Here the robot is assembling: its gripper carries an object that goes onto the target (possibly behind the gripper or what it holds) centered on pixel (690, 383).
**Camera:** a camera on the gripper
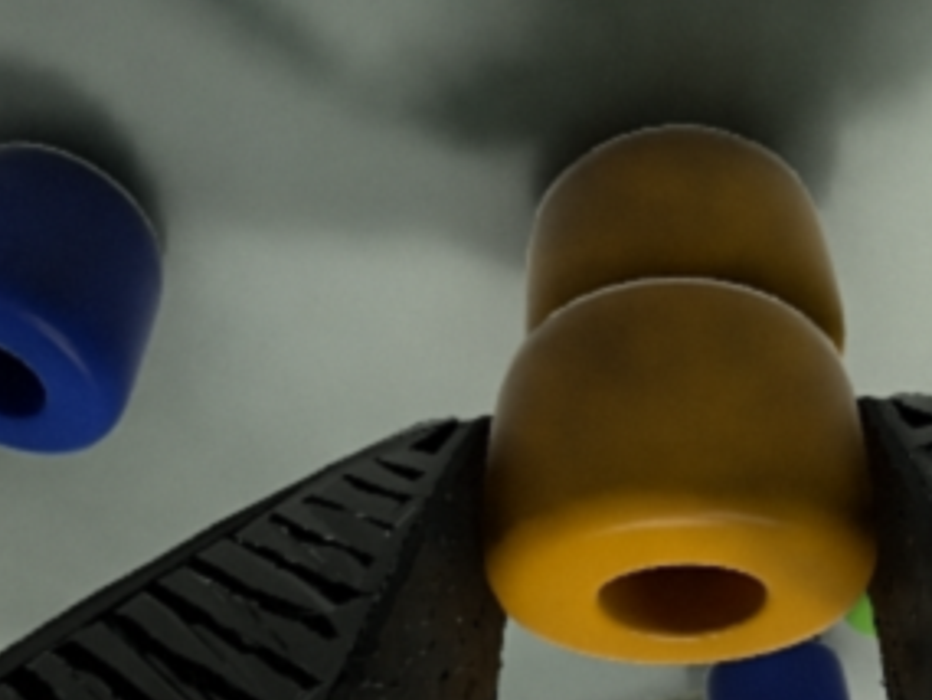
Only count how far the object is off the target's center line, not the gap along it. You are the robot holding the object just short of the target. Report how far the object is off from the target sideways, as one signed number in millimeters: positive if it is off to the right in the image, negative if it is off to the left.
-1.3 mm
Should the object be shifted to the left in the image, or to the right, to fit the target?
It should be shifted to the right.
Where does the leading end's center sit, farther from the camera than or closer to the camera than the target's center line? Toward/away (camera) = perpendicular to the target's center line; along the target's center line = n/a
closer
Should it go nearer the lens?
No
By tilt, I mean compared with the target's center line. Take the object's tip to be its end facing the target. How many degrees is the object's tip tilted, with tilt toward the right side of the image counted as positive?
3°
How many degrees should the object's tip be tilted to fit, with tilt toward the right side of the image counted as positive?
-3°
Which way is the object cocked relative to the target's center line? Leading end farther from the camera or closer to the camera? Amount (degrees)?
0°
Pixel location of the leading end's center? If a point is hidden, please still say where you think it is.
x=674, y=384
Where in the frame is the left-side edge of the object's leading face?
x=510, y=393
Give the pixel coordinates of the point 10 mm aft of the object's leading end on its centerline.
x=678, y=491
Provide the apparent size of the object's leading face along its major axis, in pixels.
332
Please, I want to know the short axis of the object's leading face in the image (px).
206
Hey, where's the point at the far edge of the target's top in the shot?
x=699, y=466
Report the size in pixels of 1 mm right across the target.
11.9
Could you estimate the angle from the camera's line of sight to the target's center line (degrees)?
53
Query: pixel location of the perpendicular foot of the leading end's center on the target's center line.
x=693, y=406
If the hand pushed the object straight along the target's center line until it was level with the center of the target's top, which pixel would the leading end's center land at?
x=672, y=360
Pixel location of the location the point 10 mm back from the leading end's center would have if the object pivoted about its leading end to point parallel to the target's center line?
x=685, y=491
